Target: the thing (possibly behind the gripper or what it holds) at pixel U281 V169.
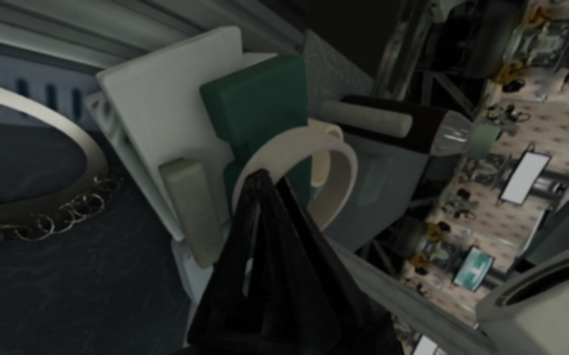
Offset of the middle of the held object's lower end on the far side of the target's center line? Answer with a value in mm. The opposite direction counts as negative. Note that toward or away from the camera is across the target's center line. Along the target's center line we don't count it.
-20
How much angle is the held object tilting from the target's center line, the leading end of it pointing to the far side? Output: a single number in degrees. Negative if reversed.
5
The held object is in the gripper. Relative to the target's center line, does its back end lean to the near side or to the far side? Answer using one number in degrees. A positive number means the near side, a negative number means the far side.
5
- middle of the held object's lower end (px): (290, 186)
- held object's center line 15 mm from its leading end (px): (303, 197)
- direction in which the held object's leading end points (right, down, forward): [-0.57, -0.51, 0.64]
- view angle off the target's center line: 52°
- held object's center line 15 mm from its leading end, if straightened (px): (306, 194)
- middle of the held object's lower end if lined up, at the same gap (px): (308, 181)
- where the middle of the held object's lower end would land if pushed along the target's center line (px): (263, 171)
